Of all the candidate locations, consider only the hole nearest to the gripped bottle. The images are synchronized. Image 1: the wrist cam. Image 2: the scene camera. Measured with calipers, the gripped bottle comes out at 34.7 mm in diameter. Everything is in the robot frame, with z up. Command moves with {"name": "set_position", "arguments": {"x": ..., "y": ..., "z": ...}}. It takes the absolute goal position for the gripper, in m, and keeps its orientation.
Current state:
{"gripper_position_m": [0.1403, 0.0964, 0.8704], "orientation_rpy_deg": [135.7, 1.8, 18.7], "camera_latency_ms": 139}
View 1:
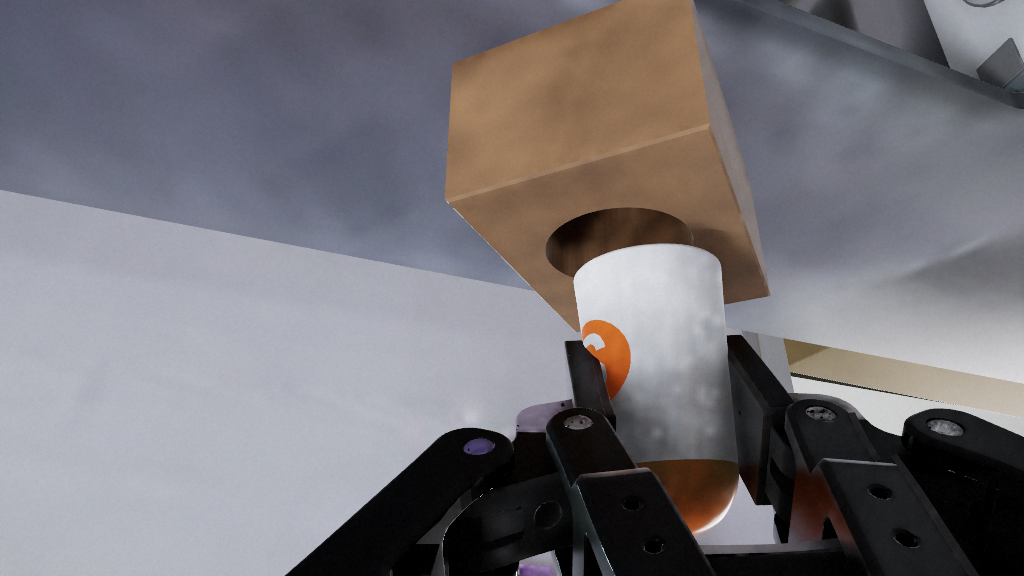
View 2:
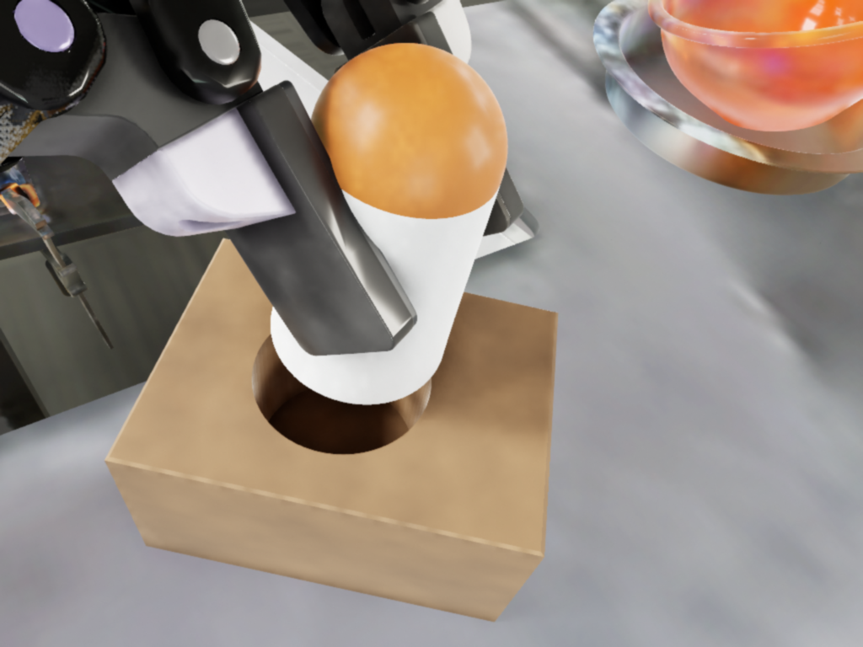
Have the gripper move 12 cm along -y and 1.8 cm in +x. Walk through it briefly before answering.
Now at [0.1403, 0.0964, 0.8704]
Move by [0.0180, -0.1200, 0.0000]
x: 0.1403 + 0.0180 = 0.1583
y: 0.0964 - 0.1200 = -0.0236
z: 0.8704 + 0.0000 = 0.8704
Final answer: {"name": "set_position", "arguments": {"x": 0.1583, "y": -0.0236, "z": 0.8704}}
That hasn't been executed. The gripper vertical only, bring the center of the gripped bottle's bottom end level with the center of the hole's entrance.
{"name": "set_position", "arguments": {"x": 0.1403, "y": 0.0964, "z": 0.8626}}
